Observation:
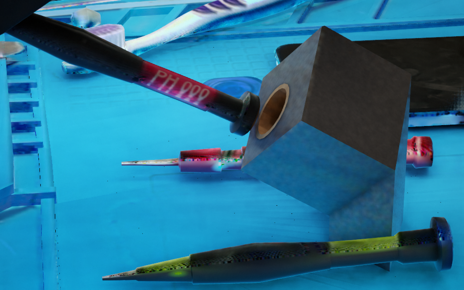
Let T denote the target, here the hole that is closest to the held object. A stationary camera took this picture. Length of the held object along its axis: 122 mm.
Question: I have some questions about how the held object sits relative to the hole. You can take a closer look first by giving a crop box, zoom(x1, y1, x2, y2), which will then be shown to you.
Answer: zoom(40, 0, 310, 270)
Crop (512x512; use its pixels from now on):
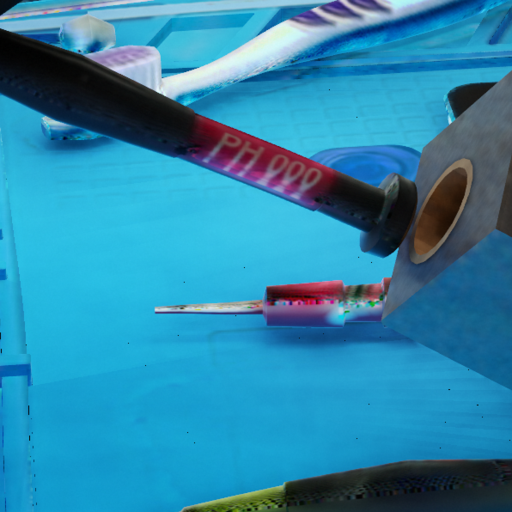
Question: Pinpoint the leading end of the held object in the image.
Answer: (401, 221)
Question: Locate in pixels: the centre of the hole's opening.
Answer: (440, 211)
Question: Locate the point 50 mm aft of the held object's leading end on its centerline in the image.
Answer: (139, 113)
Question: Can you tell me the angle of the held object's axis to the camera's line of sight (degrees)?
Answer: 72°
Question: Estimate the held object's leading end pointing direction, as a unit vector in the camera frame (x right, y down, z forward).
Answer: [0.88, 0.36, 0.30]
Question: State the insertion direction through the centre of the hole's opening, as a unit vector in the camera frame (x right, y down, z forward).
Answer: [0.84, 0.44, 0.32]
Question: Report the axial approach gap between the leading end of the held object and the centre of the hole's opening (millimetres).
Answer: 2.9 mm
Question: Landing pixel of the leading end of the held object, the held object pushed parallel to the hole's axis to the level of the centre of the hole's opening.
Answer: (415, 228)
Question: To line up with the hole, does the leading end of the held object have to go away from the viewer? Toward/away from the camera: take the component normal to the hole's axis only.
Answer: no
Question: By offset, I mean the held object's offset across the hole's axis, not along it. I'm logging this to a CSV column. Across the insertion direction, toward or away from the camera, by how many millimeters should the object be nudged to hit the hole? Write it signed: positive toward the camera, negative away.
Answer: 7.2
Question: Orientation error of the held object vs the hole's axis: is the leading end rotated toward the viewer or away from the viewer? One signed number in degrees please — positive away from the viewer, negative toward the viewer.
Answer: 0
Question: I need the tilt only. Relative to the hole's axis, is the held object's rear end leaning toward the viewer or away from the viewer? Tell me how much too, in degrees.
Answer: 0°
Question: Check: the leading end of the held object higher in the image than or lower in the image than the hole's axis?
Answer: lower
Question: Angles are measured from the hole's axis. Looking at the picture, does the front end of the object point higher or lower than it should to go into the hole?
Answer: higher
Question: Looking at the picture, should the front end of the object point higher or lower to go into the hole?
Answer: lower
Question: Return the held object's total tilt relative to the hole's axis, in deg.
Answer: 5°
